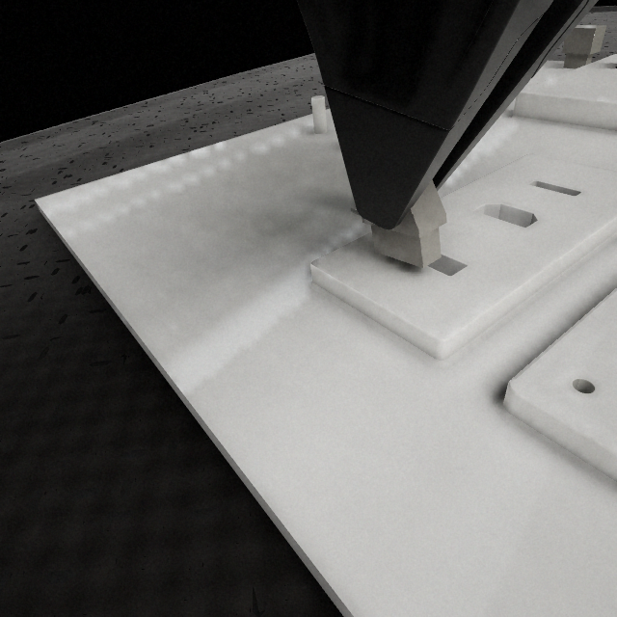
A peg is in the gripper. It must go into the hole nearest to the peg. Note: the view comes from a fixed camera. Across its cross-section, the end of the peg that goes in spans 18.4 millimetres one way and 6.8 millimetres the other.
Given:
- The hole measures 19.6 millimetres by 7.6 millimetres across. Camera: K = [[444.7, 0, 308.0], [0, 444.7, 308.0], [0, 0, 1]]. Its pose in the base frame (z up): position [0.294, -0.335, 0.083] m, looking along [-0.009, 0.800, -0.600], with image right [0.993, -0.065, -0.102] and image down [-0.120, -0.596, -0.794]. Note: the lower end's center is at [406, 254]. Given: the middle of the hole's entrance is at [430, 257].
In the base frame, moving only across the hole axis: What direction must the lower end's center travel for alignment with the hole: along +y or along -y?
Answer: +y
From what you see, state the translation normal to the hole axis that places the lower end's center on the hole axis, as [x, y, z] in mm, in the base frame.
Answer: [7.8, 3.2, 0.0]
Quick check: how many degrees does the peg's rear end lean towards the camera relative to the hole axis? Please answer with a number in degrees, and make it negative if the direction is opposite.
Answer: -3.2
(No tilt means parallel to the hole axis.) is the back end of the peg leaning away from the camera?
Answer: yes
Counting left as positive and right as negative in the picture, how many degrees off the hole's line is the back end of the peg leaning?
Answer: 8.4°
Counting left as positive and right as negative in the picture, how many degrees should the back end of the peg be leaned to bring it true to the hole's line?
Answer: -8.4°
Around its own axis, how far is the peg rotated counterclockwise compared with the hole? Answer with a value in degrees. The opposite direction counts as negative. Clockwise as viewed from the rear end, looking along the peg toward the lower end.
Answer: -2.0
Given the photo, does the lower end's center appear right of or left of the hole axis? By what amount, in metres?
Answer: Left, 0.0065 m
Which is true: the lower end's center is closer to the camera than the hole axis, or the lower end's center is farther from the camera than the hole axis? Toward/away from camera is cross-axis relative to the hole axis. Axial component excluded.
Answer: Closer
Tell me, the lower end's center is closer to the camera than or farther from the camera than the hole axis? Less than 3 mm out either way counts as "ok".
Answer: Closer
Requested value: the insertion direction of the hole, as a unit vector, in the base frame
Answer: [0.00, 0.00, -1.00]
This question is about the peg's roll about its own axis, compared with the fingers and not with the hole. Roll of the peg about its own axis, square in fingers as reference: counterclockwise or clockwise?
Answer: Clockwise
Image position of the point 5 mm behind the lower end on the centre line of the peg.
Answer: [404, 237]
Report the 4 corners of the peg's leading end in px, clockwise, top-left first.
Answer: [375, 251], [392, 242], [441, 257], [423, 268]
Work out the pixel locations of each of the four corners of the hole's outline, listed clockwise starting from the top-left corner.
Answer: [395, 251], [413, 241], [468, 265], [450, 276]
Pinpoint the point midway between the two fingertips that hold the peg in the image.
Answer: [393, 214]
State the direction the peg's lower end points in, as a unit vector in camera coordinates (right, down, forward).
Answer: [0.23, 0.82, 0.52]
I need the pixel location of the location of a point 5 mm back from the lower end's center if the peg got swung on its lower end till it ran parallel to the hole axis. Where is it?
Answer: [407, 238]
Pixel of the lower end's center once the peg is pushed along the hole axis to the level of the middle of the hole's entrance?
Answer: [406, 267]
